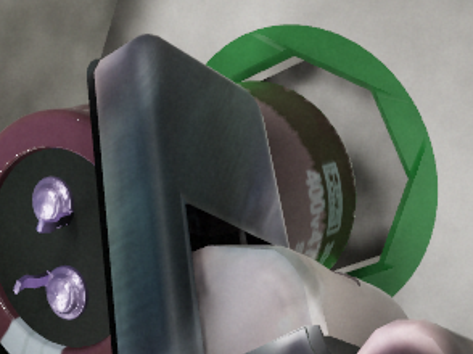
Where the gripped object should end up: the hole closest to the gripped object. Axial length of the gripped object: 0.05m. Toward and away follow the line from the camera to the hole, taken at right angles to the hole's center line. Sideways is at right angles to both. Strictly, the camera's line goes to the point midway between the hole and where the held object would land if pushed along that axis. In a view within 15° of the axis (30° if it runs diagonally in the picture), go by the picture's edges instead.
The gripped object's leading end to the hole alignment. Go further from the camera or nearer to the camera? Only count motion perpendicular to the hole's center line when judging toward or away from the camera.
nearer
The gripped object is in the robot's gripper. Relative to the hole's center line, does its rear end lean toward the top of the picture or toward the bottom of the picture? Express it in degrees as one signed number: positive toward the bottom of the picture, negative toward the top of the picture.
-1
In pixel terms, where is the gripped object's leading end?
(264, 184)
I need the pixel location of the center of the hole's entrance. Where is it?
(294, 172)
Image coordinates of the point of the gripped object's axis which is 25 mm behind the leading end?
(166, 214)
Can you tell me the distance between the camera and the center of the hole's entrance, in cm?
16.0 cm
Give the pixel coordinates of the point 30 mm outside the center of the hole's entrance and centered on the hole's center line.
(181, 210)
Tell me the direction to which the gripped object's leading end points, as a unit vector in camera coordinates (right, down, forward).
[0.58, 0.03, 0.81]
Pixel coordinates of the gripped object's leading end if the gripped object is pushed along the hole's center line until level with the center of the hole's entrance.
(281, 178)
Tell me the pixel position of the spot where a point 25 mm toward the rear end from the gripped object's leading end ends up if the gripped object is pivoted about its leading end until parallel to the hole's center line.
(167, 217)
